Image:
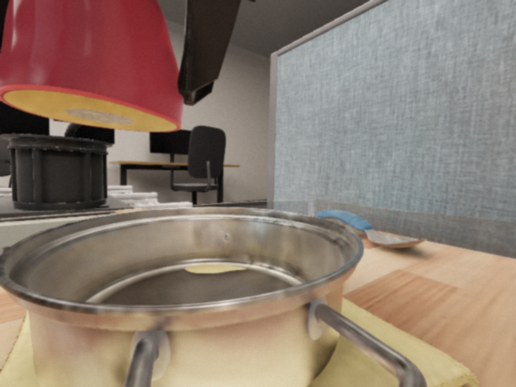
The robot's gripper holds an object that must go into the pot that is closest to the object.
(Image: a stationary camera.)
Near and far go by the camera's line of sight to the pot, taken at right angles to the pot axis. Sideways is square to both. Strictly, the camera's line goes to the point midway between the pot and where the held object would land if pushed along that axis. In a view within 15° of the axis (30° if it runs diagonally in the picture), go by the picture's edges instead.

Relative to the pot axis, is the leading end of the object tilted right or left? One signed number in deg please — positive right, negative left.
-3
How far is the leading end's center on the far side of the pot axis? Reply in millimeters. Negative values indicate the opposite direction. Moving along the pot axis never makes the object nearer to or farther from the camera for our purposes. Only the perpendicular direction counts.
-5
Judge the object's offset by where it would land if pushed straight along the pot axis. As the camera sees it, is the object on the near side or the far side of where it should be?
the near side
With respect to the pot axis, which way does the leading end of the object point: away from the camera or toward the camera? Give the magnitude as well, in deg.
toward, 1°
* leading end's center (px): (100, 116)
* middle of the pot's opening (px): (207, 228)
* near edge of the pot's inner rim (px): (260, 296)
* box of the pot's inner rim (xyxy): [5, 207, 357, 304]
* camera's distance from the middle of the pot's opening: 8.9 cm
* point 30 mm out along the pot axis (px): (207, 139)
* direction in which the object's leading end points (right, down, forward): [-0.07, 1.00, 0.06]
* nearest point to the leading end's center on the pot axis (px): (207, 128)
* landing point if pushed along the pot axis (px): (104, 238)
